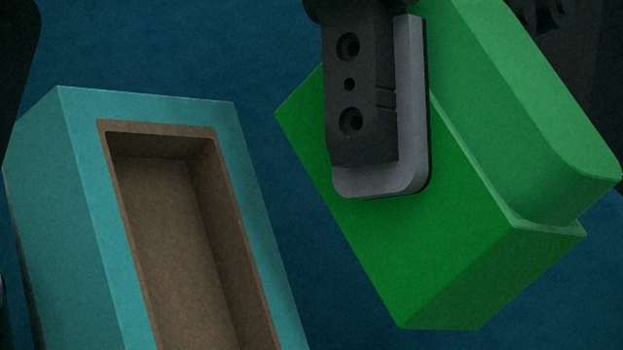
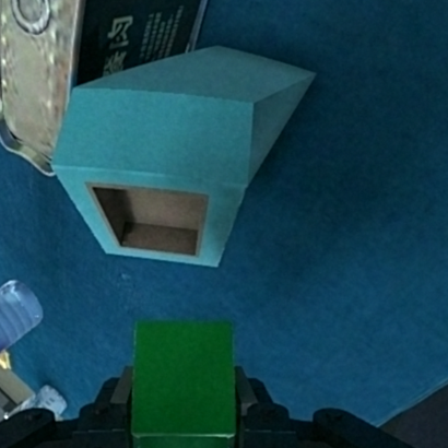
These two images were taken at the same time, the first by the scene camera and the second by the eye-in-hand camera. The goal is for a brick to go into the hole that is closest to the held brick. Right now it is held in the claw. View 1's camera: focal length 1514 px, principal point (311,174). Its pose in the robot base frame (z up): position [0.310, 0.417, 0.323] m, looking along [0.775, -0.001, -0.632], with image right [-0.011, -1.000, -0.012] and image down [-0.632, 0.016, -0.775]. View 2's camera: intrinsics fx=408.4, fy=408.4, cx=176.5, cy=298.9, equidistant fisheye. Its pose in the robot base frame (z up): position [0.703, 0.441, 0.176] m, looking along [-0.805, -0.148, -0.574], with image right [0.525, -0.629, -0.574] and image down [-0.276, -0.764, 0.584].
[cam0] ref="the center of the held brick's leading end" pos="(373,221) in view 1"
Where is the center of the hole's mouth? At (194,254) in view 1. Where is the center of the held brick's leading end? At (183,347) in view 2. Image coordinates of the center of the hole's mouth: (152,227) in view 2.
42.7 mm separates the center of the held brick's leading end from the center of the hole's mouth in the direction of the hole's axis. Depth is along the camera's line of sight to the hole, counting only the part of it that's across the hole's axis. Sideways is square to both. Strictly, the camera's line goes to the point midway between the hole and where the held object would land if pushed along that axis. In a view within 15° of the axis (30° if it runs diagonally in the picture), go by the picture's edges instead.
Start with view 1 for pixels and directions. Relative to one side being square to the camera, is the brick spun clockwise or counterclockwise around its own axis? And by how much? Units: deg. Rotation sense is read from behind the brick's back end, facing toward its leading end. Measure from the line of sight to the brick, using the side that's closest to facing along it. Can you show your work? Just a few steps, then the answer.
Across its leading end, its midline runs from (313,120) to (439,330)
Square to the camera, that would run from (281,124) to (467,319)
So it's rolled about 27° clockwise
=> clockwise, 27°
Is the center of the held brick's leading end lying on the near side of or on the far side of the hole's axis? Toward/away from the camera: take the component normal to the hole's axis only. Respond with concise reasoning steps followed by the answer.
View 1: leading end at (373,221), hole at (194,254)
View 2: leading end at (183,347), hole at (152,227)
Let g be the gap along the axis, d the offset away from view 1's camera, and s the offset downward in view 1
s ≈ 17.3 mm
In view 1 it looks 37.9 mm out along the axis: 0.71 g + 0.7 d - 0.02 s = 37.9
In view 2 it looks 43.3 mm out along the axis: 0.95 g - 0.17 d + 0.27 s = 43.3
Solving: g = 42.7 mm, d = 11.3 mm
=> far side
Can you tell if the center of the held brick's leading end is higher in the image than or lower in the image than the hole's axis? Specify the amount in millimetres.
lower, 17.3 mm
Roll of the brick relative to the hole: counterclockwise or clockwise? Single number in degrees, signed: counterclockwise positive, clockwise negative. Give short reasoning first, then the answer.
Across its leading end, its midline runs from (313,120) to (439,330)
Matched to the hole, that would run from (315,120) to (437,330)
So it's rolled about 1° counterclockwise
=> 1
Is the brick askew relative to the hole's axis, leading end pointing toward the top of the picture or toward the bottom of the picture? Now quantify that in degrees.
down, 9°
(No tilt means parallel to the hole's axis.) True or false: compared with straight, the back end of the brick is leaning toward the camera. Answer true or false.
false
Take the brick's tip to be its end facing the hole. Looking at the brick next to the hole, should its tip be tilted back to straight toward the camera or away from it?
Its tip should be tilted back away from the camera.
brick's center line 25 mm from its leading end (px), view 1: (447,151)
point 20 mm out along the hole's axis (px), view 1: (244,219)
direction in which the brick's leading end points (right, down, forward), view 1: [-0.63, 0.63, 0.44]
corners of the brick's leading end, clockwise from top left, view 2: (135,320), (232,320), (216,365), (149,365)
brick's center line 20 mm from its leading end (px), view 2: (183,398)
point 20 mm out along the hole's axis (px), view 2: (145,278)
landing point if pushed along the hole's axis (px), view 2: (197,241)
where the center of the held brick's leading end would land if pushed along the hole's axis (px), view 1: (260,295)
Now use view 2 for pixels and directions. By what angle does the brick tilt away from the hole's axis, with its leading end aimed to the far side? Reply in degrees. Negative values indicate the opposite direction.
14
